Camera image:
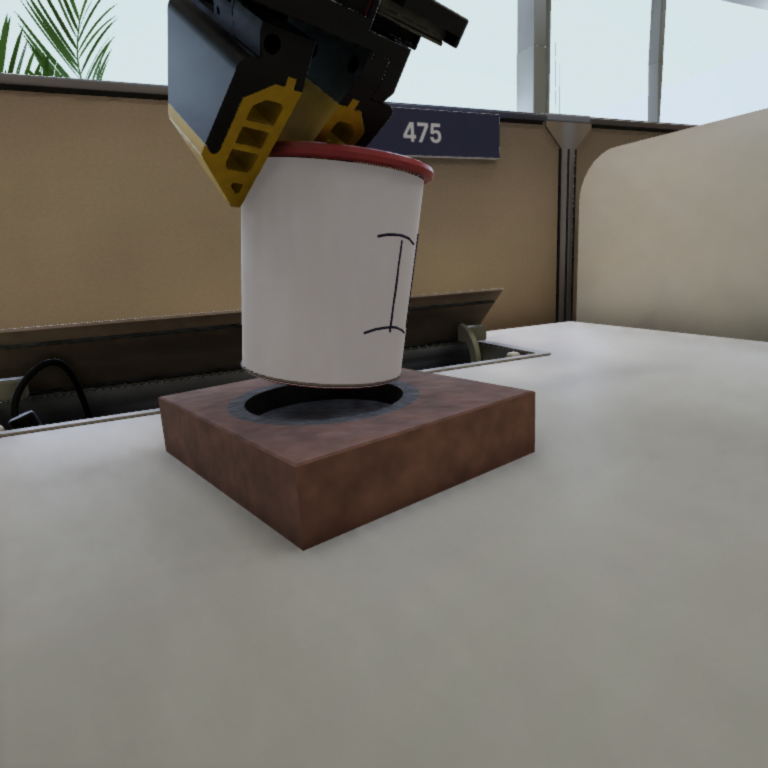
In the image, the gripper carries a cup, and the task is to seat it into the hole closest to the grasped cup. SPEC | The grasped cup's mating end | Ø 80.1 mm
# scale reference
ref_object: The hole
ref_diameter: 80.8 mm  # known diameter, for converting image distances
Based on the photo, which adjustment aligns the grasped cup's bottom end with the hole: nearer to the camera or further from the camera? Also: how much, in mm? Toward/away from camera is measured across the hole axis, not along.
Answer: Further, 3 mm
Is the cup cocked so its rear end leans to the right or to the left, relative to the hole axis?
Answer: Right
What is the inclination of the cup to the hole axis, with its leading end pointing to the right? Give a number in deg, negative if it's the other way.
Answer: -7.6
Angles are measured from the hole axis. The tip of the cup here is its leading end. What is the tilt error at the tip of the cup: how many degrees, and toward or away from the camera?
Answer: 1.8° away from the camera
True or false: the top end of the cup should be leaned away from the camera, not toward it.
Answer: True
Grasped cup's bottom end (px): (322, 369)
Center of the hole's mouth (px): (324, 396)
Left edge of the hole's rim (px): (244, 403)
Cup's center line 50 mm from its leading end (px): (328, 268)
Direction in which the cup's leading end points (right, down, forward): [-0.08, 0.97, 0.24]
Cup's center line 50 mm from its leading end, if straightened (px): (314, 268)
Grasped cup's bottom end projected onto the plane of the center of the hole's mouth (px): (324, 398)
